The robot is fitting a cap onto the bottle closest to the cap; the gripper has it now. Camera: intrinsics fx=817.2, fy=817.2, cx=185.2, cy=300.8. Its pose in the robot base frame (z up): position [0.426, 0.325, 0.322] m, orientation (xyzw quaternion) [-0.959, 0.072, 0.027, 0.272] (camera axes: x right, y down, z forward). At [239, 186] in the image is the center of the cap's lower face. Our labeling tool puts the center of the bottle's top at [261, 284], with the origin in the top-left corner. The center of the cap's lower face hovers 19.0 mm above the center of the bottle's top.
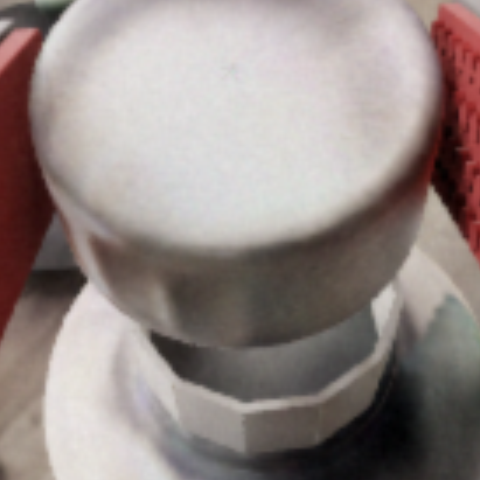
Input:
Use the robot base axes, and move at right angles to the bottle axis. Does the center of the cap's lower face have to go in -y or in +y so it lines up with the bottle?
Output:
-y
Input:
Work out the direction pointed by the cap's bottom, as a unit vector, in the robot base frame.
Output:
[0.00, 0.08, -1.00]
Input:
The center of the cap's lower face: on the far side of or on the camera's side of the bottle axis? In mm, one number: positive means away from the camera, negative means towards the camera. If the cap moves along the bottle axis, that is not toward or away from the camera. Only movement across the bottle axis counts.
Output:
4
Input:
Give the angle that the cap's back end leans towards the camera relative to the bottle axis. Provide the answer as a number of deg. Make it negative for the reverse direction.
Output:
5
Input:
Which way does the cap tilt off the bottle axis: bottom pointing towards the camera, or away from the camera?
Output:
Away
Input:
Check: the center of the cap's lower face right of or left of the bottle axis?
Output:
Left
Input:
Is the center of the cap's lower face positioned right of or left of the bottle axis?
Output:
Left
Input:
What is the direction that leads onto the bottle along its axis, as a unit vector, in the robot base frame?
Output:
[0.00, 0.00, -1.00]
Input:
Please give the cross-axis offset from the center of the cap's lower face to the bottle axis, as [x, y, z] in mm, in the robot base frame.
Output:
[2.0, -4.0, 0.0]
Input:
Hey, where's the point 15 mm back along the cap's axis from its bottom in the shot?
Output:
[237, 113]
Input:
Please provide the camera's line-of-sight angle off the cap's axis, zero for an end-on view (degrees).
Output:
35
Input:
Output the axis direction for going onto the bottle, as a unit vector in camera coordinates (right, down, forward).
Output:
[0.09, 0.52, 0.85]
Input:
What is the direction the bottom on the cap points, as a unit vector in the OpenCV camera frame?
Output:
[0.08, 0.45, 0.89]
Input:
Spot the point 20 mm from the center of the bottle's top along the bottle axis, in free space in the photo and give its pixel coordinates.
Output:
[259, 202]
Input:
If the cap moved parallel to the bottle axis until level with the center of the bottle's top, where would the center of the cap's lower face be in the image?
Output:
[243, 265]
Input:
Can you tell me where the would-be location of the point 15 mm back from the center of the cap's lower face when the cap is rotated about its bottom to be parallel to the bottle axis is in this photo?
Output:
[235, 106]
